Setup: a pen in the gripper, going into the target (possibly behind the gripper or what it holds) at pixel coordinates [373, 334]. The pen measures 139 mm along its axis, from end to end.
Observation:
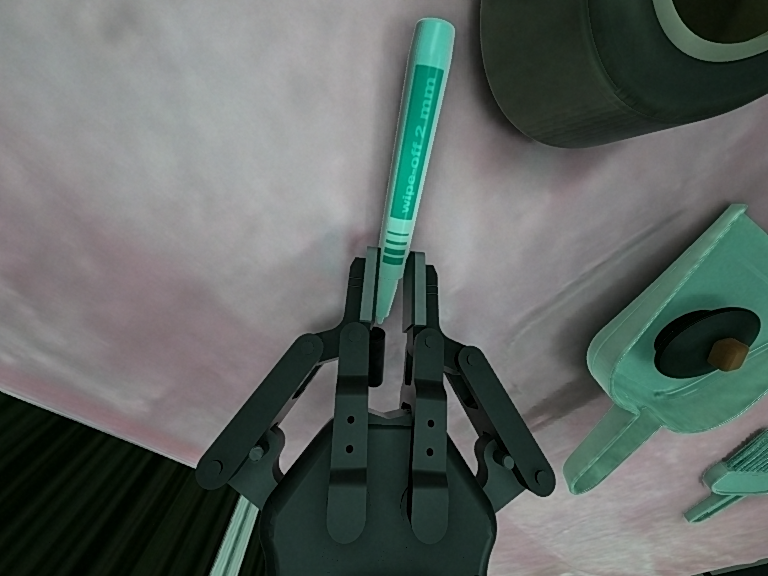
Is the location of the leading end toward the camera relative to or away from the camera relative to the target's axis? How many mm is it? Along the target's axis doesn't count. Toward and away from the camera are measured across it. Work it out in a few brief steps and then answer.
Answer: Leading end at (379, 323), target at (373, 334)
Gap along the axis ≈ 6.6 mm
Pushed straight in, it lands at (379, 331)
Its miss has a component of 2.4 px away from the camera
Scale that way ≈ 0.98 px/mm
Offset = 2.4 / 0.98 = 2.4 mm
=> Away, 2.4 mm
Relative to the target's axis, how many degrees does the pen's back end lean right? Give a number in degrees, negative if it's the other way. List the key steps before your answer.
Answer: Leading end at (379, 323)
50 mm back along its center line: (393, 251)
If it were straight, that would be at (379, 248)
The difference has a component of 13.9 px right
At about 1.84 px/mm, that's 13.9 / 1.84 = 7.6 mm
Its back end leans asin(7.6 / 50) = 9° that way, so its leading end points left
=> 9
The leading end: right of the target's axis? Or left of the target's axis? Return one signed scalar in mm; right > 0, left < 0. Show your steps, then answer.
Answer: Leading end at (379, 323), target at (373, 334)
Gap along the axis ≈ 6.6 mm
Pushed straight in, it lands at (379, 331)
Its miss has a component of 6.6 px right
Scale that way ≈ 1.55 px/mm
Offset = 6.6 / 1.55 = 4.3 mm
=> 4.3
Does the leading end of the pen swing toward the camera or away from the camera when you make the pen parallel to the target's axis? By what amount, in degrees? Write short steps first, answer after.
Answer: Leading end at (379, 323)
50 mm back along its center line: (393, 251)
If it were straight, that would be at (379, 248)
The difference has a component of 1.5 px toward the camera
At about 0.66 px/mm, that's 1.5 / 0.66 = 2.3 mm
Its back end leans asin(2.3 / 50) = 3° that way, so its leading end points away from the camera
=> Toward, 3°
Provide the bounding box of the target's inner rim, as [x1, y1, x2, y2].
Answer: [363, 328, 382, 340]
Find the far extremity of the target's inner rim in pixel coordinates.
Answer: (373, 328)
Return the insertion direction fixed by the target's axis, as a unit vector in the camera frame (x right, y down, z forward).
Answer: [0.00, 0.88, 0.48]
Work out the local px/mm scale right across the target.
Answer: 1.6
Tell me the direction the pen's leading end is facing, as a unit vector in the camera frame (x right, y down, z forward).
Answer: [-0.16, 0.85, 0.51]
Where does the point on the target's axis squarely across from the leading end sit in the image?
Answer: (372, 325)
